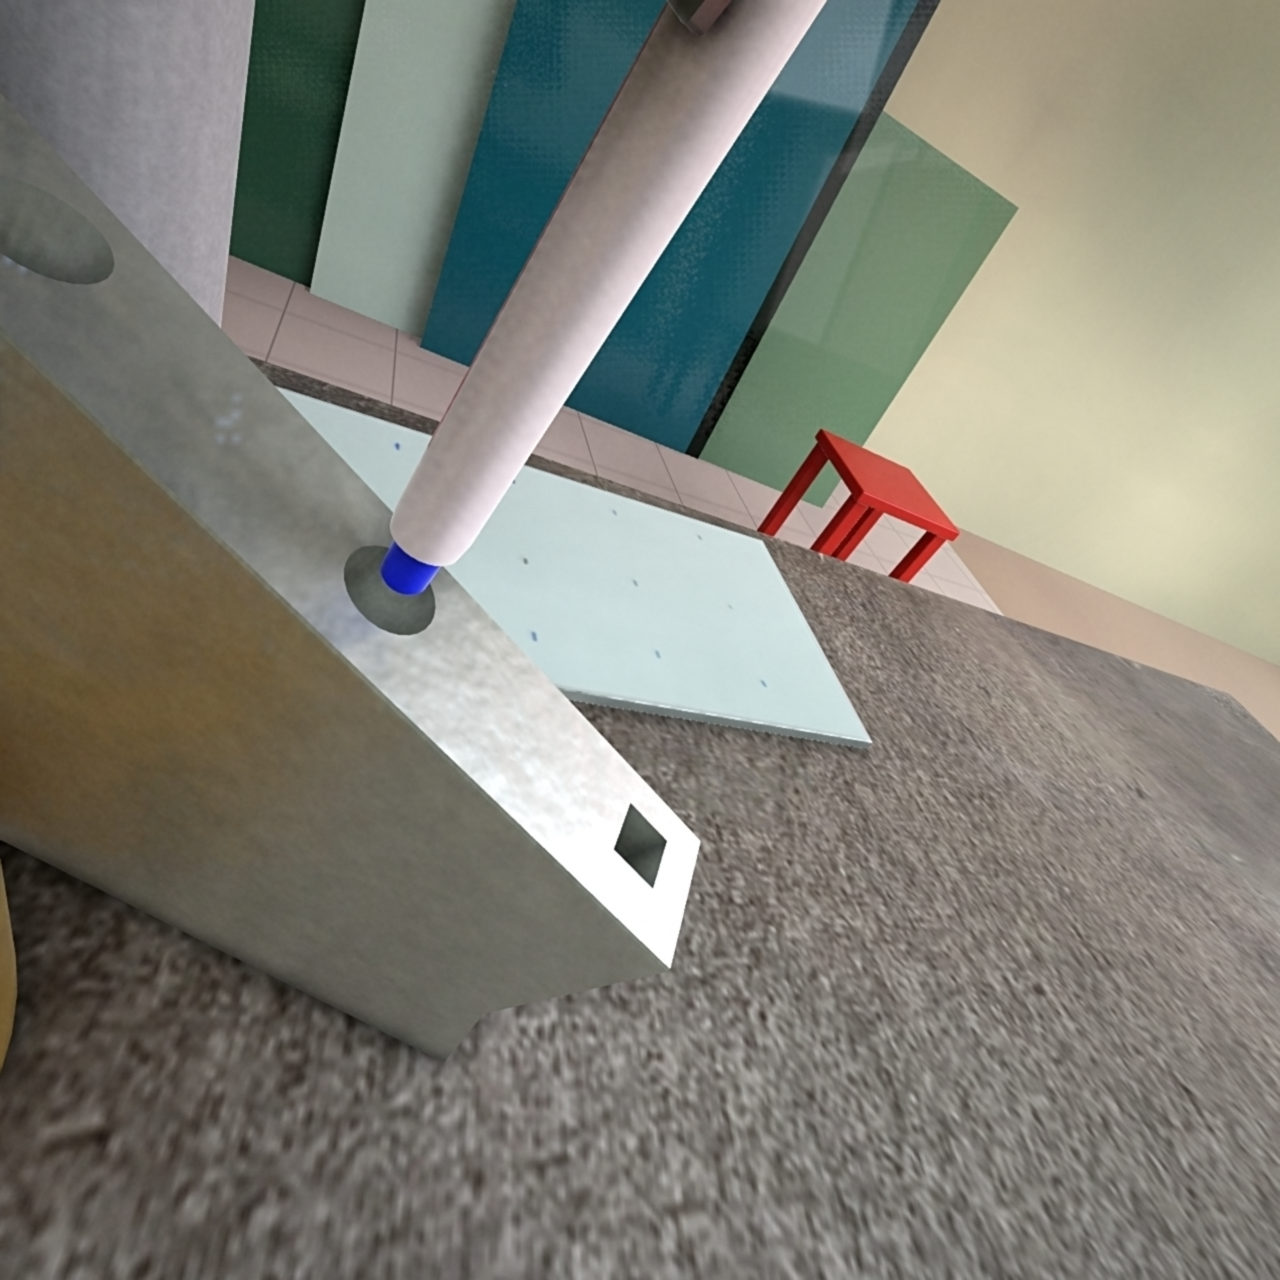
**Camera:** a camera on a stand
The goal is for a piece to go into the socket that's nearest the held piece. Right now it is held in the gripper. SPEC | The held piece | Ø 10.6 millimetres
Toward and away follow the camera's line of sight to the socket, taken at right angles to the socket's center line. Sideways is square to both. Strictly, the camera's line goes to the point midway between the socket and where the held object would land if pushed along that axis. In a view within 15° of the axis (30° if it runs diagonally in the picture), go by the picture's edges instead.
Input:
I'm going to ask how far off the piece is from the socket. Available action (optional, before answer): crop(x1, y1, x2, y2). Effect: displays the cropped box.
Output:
crop(170, 290, 590, 710)
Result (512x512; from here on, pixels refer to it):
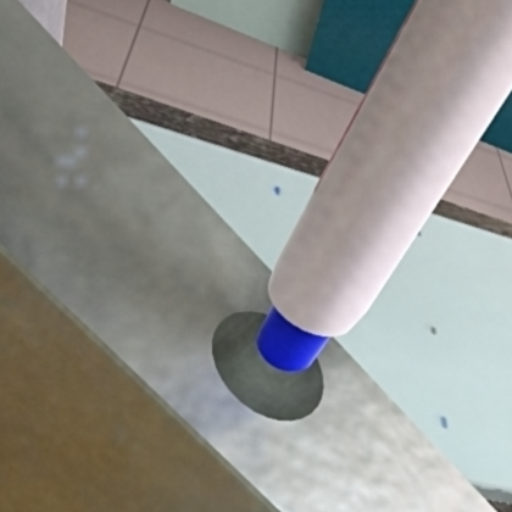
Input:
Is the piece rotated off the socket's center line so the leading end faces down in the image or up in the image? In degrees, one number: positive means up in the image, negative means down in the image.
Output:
-14
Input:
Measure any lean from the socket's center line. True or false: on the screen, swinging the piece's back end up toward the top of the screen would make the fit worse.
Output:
True
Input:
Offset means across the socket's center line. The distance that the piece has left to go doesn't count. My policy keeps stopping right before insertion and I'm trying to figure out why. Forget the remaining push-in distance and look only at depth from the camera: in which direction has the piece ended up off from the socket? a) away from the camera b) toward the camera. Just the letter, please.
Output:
a
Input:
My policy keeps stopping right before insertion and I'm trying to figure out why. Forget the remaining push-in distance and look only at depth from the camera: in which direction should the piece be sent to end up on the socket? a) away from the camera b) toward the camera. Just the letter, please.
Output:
b
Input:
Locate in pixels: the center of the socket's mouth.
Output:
(270, 365)
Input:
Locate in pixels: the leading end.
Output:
(282, 353)
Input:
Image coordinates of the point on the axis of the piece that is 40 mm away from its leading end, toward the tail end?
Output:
(456, 61)
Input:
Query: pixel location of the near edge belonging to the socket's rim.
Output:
(233, 395)
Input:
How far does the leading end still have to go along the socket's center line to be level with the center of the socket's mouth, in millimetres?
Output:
1.1 mm
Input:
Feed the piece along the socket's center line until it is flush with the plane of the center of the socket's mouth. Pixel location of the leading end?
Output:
(277, 357)
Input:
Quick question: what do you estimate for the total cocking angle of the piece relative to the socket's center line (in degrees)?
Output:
14 deg
